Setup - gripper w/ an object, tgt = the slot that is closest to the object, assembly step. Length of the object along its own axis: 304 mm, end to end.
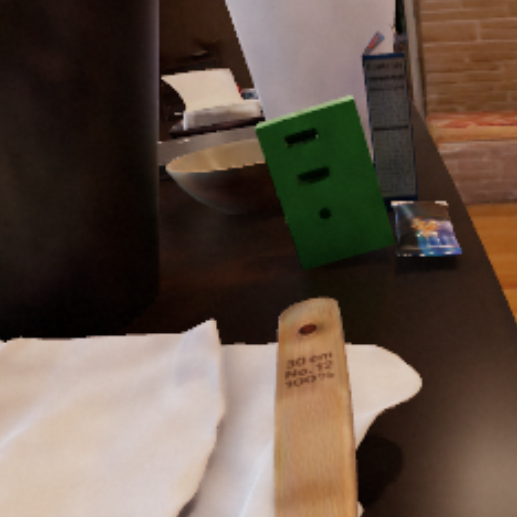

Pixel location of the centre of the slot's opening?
(313, 176)
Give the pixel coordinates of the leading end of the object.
(309, 307)
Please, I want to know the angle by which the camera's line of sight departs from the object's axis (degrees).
30°
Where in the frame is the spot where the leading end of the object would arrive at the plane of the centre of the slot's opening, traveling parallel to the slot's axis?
(309, 181)
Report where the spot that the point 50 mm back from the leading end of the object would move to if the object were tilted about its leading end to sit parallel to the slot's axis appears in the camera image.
(309, 383)
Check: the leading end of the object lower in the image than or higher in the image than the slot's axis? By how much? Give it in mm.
Lower, 3.2 mm
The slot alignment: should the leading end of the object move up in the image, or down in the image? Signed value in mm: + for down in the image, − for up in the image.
-3.2
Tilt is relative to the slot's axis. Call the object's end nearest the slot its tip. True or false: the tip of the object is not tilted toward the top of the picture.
False
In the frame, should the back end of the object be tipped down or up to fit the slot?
up
